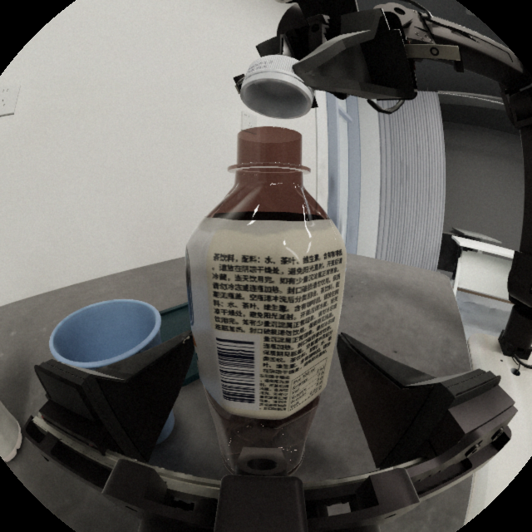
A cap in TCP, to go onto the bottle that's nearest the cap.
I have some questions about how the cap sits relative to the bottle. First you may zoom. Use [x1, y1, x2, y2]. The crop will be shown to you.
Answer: [200, 20, 340, 160]
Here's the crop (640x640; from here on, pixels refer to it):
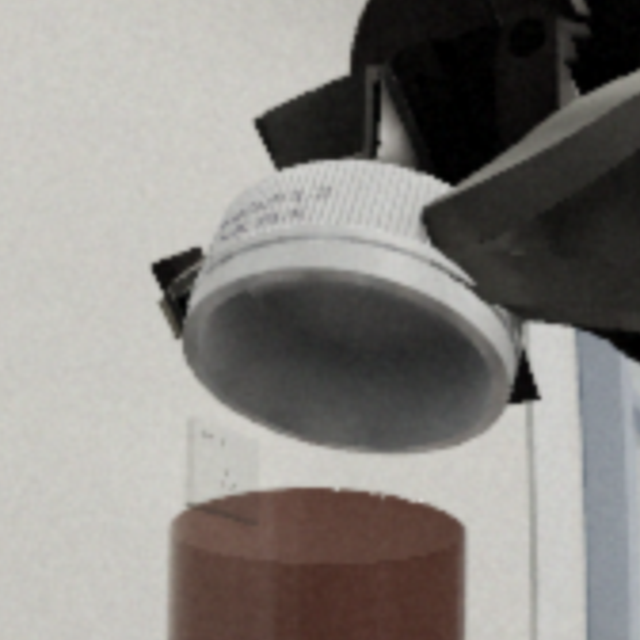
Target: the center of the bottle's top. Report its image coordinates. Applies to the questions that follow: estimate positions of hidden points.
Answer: [318, 529]
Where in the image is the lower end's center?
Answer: [343, 372]
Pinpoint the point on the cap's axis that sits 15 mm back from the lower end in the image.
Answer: [372, 260]
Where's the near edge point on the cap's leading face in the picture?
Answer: [353, 272]
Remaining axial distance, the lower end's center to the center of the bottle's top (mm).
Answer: 17.6 mm
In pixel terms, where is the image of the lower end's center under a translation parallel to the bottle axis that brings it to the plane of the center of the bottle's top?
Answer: [340, 547]
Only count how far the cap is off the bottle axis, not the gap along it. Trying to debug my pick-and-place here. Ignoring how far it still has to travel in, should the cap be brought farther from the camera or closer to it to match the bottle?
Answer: Closer
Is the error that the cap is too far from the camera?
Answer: Yes
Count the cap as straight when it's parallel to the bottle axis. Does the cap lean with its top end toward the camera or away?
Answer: away
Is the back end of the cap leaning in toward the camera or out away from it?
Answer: away
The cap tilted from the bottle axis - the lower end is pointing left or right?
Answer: left
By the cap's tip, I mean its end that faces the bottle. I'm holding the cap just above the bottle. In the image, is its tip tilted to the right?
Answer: No
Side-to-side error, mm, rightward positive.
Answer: 1.9 mm
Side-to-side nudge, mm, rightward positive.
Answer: -1.9 mm
